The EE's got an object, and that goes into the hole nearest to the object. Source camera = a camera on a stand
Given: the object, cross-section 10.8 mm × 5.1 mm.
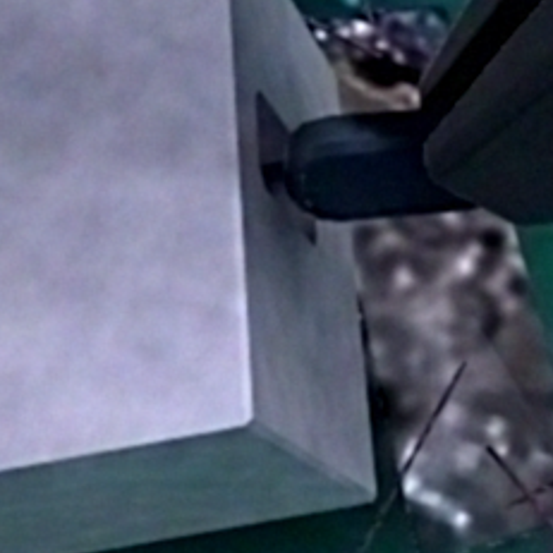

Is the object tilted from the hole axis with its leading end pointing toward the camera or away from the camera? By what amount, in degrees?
9.3 degrees toward
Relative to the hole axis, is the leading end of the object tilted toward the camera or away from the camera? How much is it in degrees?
9.3 degrees toward
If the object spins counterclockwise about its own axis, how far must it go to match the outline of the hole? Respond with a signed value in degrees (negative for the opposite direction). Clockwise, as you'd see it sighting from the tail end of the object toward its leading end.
16.4
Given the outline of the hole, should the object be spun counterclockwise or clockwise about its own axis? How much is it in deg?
16.4 degrees counterclockwise
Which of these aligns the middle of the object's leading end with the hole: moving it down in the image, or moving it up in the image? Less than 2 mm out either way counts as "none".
none
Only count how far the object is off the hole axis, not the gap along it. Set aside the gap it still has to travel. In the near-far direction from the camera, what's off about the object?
It's too near the camera.
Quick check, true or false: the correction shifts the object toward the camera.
False
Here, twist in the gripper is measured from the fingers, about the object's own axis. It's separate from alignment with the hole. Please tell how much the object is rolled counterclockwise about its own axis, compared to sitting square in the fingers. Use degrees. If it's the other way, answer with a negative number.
-10.3
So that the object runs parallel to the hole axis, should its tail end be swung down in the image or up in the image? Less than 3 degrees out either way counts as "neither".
up
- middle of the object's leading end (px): [285, 174]
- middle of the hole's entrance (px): [287, 171]
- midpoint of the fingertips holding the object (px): [464, 160]
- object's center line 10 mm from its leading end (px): [392, 165]
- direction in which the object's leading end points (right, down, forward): [-0.99, 0.09, -0.11]
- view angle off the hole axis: 74.7 degrees
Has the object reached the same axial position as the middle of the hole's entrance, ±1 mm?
yes
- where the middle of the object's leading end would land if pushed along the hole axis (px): [281, 174]
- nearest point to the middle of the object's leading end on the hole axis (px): [292, 170]
